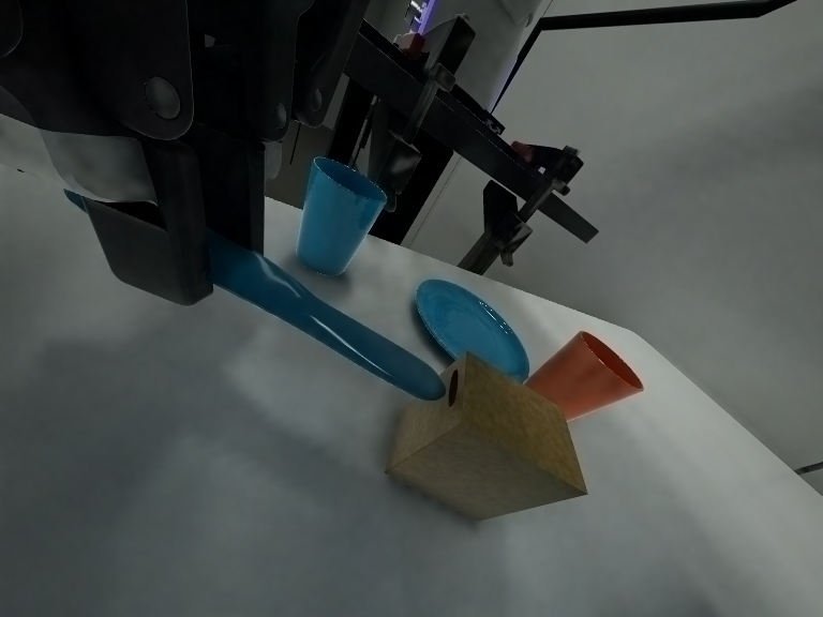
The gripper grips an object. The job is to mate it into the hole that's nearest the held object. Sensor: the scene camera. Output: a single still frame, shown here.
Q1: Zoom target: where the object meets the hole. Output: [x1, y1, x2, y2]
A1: [300, 280, 500, 480]
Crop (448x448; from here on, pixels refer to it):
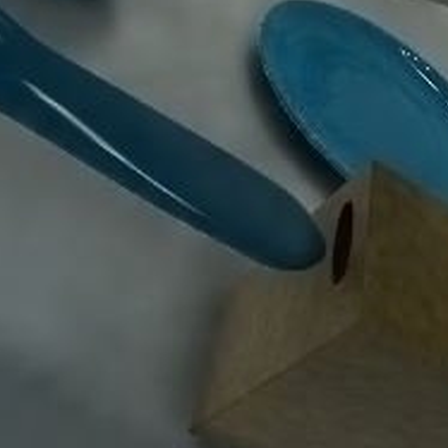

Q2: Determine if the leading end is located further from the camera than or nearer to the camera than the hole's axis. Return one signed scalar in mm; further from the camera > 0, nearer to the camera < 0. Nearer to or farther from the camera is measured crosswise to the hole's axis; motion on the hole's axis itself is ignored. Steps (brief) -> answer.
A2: Leading end at [322, 252], hole at [342, 240]
Gap along the axis ≈ 2.4 mm
Pushed straight in, it lands at [336, 260]
Its miss has a component of 3.5 px nearer to the camera
Scale that way ≈ 3.09 px/mm
Offset = 3.5 / 3.09 = 1.1 mm
=> -1.1

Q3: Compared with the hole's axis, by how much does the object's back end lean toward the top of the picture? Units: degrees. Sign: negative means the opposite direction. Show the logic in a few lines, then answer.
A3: Leading end at [322, 252]
30 mm back along its center line: [127, 139]
If it were straight, that would be at [127, 140]
The difference has a component of 1.4 px toward the top of the picture
At about 8.01 px/mm, that's 1.4 / 8.01 = 0.2 mm
Its back end leans asin(0.2 / 30) = 0° that way
=> 0
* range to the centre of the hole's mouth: 8.2 cm
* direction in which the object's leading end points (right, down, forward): [0.84, 0.52, 0.11]
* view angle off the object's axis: 68 degrees
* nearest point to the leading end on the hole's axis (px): [328, 231]
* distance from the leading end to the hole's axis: 3.0 mm
